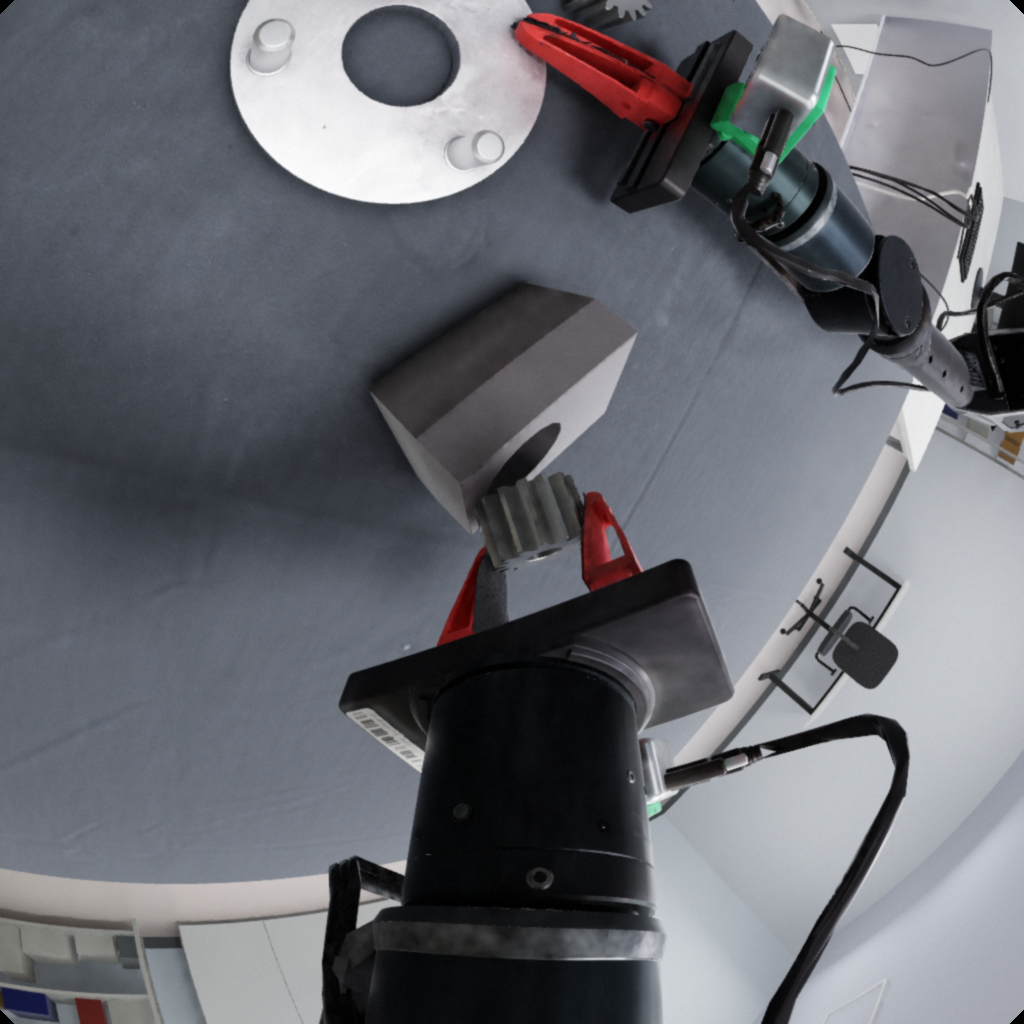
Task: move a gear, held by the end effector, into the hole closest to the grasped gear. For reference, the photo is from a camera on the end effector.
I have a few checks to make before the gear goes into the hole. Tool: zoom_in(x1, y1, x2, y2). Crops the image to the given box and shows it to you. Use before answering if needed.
zoom_in(420, 400, 620, 600)
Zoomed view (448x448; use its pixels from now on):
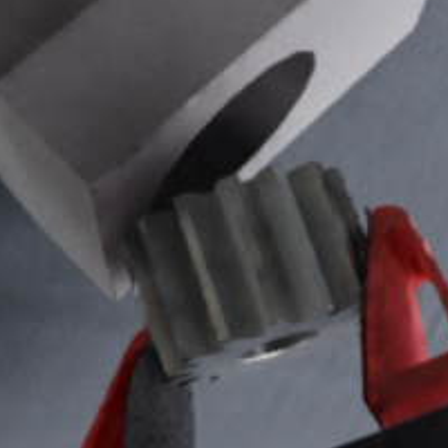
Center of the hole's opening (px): [234, 139]
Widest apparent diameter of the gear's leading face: 232 px
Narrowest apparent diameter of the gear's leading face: 68 px
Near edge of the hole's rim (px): [214, 115]
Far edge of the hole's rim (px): [251, 158]
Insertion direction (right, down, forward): [-0.70, -0.69, 0.19]
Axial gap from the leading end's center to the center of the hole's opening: 9.4 mm
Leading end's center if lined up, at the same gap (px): [270, 173]
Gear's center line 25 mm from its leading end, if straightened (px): [331, 309]
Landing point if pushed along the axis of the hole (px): [196, 178]
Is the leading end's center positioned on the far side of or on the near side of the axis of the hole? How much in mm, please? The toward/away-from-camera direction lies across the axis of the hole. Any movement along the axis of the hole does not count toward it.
Near side, 0.9 mm
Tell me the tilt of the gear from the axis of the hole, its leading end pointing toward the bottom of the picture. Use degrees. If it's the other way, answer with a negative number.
-25
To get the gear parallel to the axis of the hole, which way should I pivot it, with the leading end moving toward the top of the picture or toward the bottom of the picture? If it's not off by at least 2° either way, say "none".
Down
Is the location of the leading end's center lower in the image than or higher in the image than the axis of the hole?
Lower
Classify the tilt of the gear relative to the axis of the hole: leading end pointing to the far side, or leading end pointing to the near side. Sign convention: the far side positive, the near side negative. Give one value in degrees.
8
